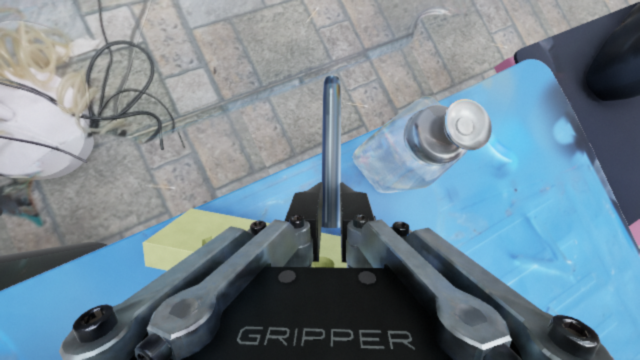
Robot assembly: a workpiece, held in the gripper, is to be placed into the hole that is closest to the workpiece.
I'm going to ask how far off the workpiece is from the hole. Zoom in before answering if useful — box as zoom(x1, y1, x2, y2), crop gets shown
zoom(230, 130, 400, 300)
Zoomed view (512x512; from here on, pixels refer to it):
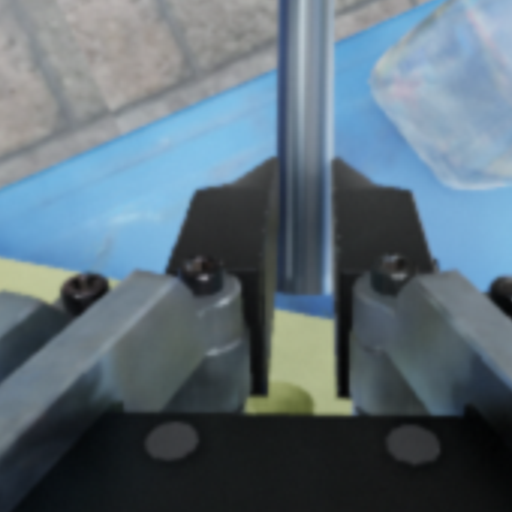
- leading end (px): [303, 291]
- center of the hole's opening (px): [282, 402]
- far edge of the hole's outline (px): [286, 381]
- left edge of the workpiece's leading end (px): [274, 290]
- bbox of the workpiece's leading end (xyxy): [274, 287, 333, 295]
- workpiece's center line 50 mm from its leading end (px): [305, 41]
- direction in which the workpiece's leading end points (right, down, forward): [-0.01, 1.00, -0.05]
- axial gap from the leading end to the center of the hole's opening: 27 mm
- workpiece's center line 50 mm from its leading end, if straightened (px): [348, 44]
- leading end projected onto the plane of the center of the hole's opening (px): [283, 402]
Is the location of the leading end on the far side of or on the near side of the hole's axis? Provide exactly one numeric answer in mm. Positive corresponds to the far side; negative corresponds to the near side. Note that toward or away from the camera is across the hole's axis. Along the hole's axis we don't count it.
0
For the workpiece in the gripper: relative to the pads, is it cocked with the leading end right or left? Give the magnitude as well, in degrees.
left, 1°
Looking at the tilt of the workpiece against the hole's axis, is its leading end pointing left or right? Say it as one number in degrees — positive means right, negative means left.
10
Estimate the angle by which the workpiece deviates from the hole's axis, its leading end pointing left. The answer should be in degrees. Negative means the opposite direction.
-10
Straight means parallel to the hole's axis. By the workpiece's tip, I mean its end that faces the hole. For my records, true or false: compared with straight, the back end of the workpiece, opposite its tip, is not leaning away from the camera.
False
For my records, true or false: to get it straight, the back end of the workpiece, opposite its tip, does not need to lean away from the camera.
True
